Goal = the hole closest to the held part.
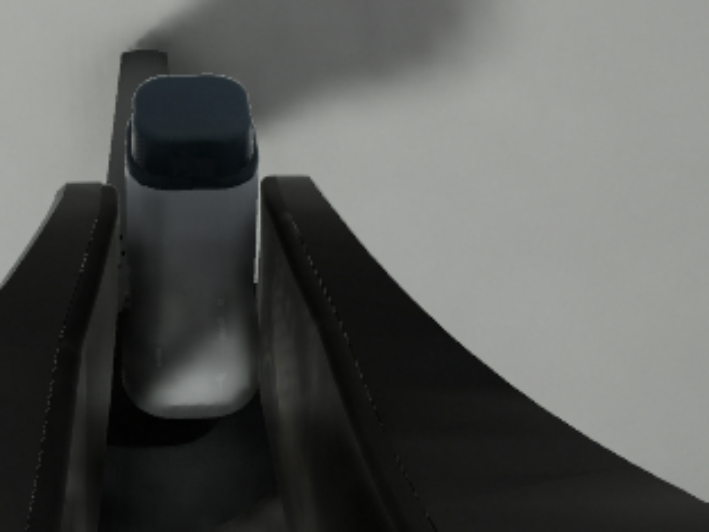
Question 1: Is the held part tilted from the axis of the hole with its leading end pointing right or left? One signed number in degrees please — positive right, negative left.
1
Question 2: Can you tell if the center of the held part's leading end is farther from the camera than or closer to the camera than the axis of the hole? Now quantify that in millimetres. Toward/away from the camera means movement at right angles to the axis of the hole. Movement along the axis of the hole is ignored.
farther, 0.1 mm
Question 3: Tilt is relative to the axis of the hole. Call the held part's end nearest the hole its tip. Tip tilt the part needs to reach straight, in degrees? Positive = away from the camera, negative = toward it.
+2°
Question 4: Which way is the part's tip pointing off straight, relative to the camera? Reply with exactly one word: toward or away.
toward
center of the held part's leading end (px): [190, 361]
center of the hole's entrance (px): [146, 374]
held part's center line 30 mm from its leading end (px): [191, 152]
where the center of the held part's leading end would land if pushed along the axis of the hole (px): [189, 374]
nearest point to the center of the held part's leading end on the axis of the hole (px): [146, 360]
